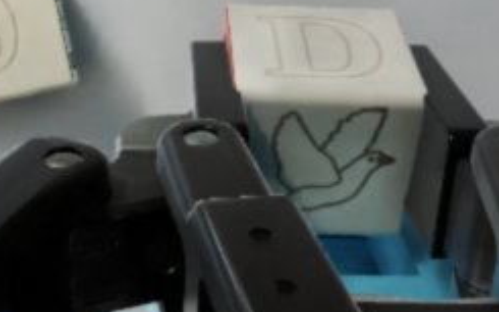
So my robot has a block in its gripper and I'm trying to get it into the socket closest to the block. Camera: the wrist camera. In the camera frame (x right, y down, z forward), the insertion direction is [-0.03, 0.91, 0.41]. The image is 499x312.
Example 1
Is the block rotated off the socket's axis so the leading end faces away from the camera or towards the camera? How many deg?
away, 8°
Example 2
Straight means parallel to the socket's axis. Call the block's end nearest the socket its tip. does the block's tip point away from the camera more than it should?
yes
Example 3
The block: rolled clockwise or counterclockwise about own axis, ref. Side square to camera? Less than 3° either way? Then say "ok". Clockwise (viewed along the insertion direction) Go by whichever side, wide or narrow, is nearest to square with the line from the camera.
counterclockwise
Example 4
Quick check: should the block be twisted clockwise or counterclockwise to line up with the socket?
counterclockwise
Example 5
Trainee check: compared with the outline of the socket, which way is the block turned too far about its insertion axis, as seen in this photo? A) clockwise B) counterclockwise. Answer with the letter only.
A
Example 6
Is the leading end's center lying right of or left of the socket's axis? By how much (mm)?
left, 3.2 mm
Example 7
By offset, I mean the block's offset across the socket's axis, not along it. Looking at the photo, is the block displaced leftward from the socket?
Yes
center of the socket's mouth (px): (312, 224)
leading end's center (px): (300, 182)
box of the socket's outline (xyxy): [219, 179, 420, 276]
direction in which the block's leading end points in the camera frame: [-0.02, 0.84, 0.54]
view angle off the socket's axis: 57°
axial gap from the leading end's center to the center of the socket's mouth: 8.5 mm
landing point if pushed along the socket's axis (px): (295, 221)
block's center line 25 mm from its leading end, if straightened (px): (315, 59)
